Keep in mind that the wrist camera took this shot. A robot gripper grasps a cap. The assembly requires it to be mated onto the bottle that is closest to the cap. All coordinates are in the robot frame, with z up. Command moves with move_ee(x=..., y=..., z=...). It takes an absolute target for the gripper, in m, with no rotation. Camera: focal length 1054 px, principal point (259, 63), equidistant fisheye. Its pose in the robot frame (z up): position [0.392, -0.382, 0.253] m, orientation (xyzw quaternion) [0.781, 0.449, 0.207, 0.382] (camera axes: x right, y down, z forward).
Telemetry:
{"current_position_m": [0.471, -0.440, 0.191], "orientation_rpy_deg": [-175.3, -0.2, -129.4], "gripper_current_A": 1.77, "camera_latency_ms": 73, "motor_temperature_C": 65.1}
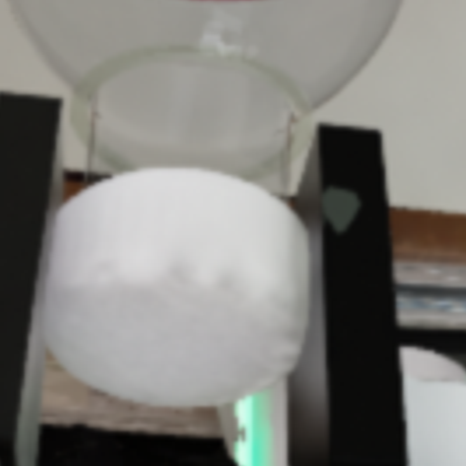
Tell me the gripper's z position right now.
0.191
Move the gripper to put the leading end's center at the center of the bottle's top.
move_ee(x=0.470, y=-0.439, z=0.185)
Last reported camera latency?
73 ms
